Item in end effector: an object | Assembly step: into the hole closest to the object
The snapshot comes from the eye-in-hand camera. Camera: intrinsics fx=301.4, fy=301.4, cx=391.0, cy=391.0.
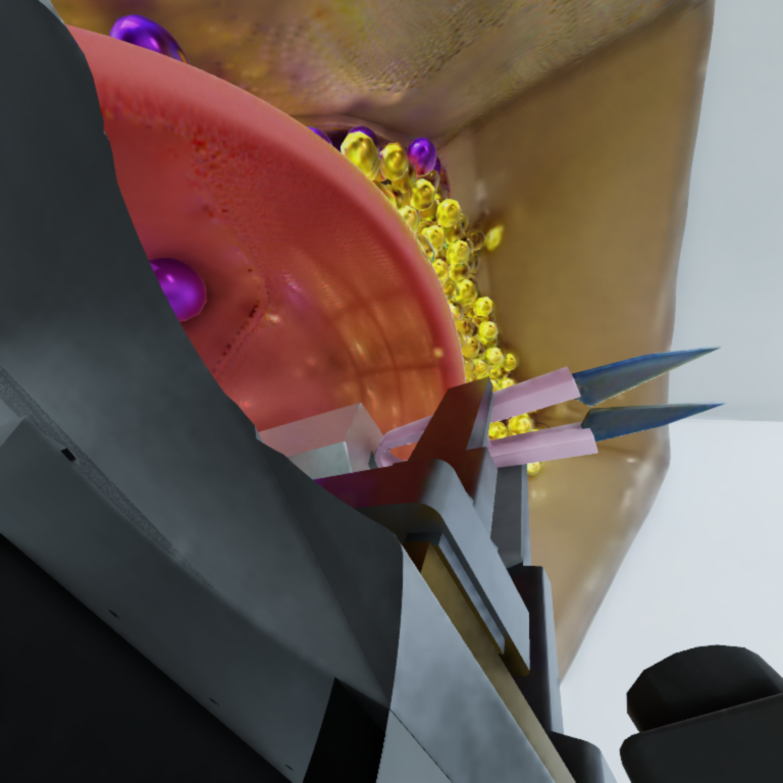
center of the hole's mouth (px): (379, 480)
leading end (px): (380, 459)
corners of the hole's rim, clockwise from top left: (371, 449), (390, 495), (388, 512), (368, 464)
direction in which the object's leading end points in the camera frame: [-0.84, 0.30, 0.44]
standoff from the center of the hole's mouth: 1.9 mm
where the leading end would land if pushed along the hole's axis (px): (376, 460)
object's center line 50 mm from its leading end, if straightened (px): (498, 429)

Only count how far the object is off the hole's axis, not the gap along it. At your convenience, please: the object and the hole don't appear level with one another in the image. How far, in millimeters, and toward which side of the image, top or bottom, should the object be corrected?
Toward the bottom, 8.4 mm

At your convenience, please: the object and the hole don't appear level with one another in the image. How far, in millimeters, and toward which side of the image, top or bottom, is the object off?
Toward the top, 8.4 mm

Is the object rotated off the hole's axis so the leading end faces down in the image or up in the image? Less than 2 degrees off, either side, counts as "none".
none

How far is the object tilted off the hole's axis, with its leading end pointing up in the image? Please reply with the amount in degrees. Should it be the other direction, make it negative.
1

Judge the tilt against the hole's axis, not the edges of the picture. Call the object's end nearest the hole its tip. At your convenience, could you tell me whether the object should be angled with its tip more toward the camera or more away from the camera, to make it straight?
Toward

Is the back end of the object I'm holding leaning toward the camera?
Yes.
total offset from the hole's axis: 8.5 mm
